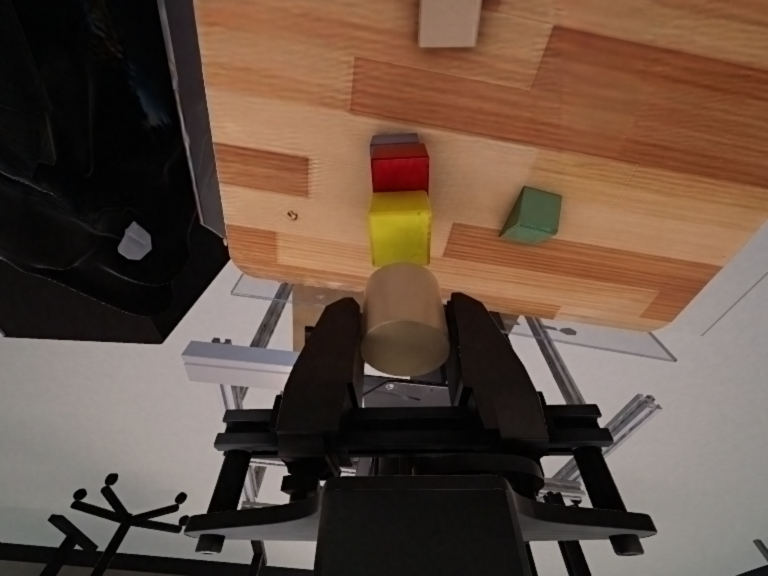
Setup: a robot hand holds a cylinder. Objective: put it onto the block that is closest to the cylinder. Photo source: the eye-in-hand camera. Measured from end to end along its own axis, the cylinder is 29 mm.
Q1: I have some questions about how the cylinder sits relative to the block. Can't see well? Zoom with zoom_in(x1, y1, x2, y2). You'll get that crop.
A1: zoom_in(300, 160, 540, 400)
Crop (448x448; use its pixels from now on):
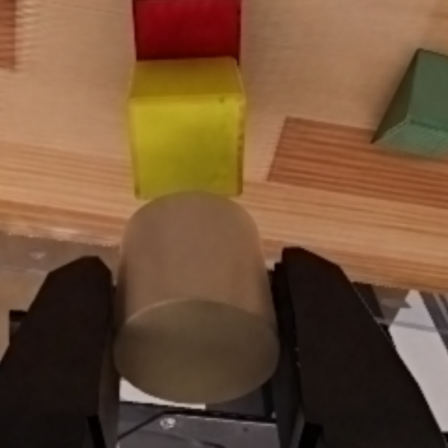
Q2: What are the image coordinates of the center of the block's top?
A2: [186, 152]
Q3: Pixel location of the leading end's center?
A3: [190, 246]
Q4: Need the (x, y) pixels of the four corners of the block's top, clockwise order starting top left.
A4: [124, 101], [244, 96], [242, 199], [135, 202]
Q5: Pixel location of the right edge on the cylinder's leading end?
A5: [260, 243]
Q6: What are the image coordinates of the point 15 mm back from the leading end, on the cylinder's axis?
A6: [192, 298]
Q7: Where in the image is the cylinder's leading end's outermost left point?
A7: [120, 248]
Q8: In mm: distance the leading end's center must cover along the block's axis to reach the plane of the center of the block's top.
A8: 36.1 mm
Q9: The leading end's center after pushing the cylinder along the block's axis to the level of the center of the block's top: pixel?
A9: [188, 161]
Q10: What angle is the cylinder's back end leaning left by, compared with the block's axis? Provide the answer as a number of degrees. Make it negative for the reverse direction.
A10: -1
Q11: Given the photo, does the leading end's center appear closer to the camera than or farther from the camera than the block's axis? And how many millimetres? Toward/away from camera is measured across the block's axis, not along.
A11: 2.5 mm farther
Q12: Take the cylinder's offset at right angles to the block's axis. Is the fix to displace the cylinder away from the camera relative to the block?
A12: No
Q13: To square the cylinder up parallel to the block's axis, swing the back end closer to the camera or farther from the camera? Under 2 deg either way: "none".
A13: Closer
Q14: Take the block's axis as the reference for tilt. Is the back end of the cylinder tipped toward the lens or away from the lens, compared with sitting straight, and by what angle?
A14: Away from the lens, 4°
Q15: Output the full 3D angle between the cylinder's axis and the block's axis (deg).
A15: 5
